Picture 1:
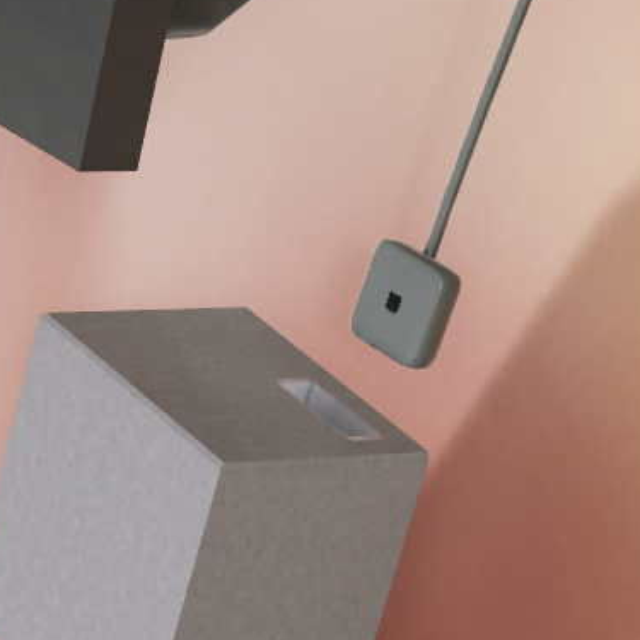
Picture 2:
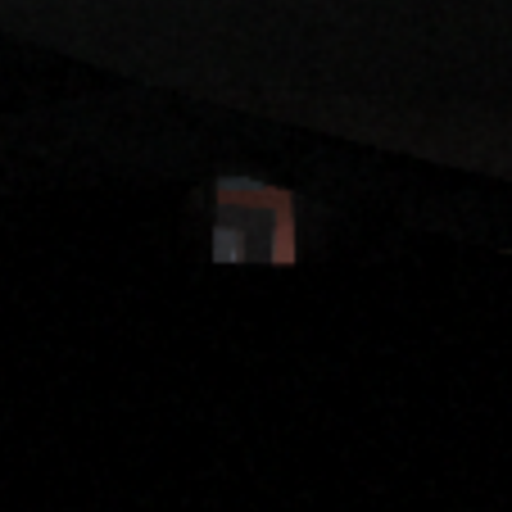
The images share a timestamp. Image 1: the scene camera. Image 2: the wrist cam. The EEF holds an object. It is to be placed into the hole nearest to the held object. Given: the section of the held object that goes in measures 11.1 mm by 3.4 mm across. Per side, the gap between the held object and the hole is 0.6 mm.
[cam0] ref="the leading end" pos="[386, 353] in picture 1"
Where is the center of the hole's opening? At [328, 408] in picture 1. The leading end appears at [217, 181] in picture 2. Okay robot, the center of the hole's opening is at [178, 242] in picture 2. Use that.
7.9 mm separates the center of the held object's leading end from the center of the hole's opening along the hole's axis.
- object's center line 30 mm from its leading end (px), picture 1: [489, 83]
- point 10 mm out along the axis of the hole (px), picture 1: [354, 321]
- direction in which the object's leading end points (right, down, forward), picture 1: [-0.34, 0.91, 0.23]
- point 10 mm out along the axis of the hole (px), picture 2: [185, 185]
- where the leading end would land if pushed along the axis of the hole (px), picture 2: [211, 226]
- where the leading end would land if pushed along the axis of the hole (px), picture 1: [366, 422]
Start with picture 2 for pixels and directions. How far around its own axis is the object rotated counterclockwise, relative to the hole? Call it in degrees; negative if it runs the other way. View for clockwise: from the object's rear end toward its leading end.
2.7
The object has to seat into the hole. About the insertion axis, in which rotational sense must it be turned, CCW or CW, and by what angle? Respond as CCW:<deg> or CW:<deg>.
CW:2.7
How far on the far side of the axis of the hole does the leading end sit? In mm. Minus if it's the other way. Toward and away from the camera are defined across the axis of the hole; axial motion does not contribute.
3
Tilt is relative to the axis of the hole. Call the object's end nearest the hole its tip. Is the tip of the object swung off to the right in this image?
Yes.
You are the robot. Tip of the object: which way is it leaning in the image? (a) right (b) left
a
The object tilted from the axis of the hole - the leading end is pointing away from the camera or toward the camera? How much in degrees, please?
toward, 7.9 deg
